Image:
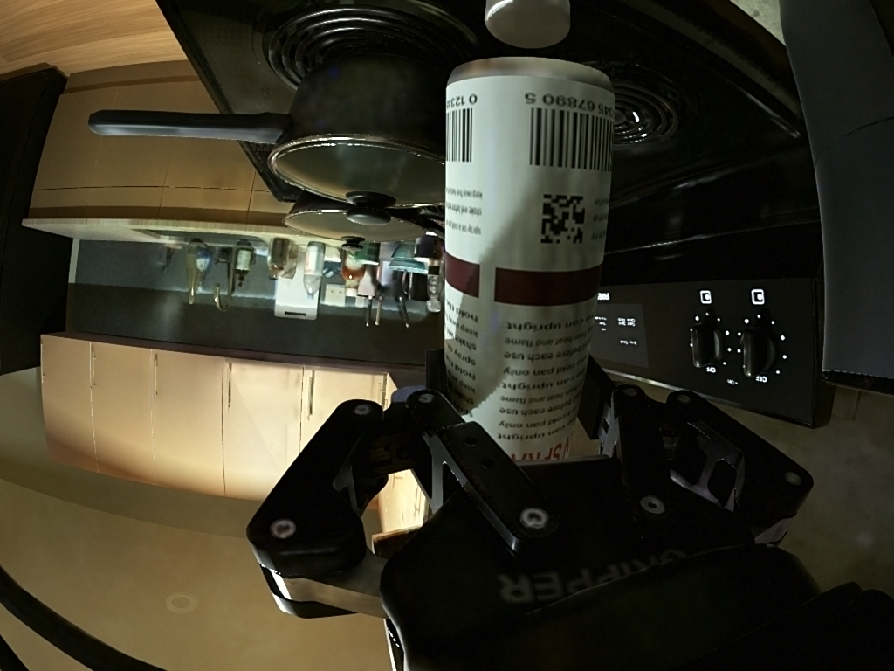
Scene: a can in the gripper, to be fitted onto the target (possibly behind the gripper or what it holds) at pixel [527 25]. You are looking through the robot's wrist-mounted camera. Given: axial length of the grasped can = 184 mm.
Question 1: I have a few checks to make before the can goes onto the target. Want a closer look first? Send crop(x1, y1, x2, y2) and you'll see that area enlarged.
crop(310, 0, 790, 480)
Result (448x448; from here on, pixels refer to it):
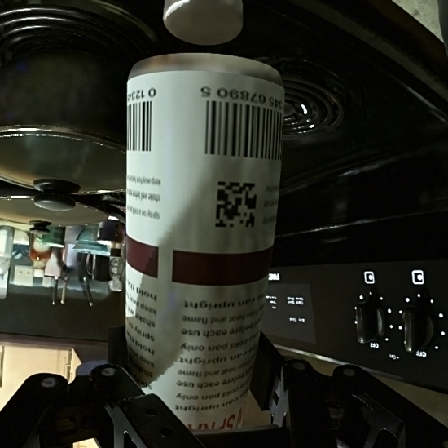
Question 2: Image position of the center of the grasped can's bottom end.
(206, 69)
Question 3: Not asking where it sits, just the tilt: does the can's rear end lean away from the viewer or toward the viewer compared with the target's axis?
Away
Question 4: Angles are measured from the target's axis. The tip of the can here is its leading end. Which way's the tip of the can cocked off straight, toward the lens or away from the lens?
Toward
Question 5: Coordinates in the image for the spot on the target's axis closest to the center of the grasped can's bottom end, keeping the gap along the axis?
(202, 49)
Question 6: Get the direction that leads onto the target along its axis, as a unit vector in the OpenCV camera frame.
[0.10, -0.99, -0.05]
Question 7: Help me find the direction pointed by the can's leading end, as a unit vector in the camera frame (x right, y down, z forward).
[0.01, -0.91, -0.42]
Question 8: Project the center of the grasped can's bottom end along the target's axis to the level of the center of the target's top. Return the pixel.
(207, 44)
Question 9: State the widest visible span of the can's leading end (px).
149 px
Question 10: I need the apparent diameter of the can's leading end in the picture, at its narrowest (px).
29 px
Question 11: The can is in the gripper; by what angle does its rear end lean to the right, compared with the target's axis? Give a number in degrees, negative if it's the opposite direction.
2
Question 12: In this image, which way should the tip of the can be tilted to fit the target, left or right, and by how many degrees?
Right, 2 degrees
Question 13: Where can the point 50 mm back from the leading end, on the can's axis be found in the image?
(201, 209)
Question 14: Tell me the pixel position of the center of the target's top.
(202, 23)
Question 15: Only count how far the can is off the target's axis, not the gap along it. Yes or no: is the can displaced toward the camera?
No
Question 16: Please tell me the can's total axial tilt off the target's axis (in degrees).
23°
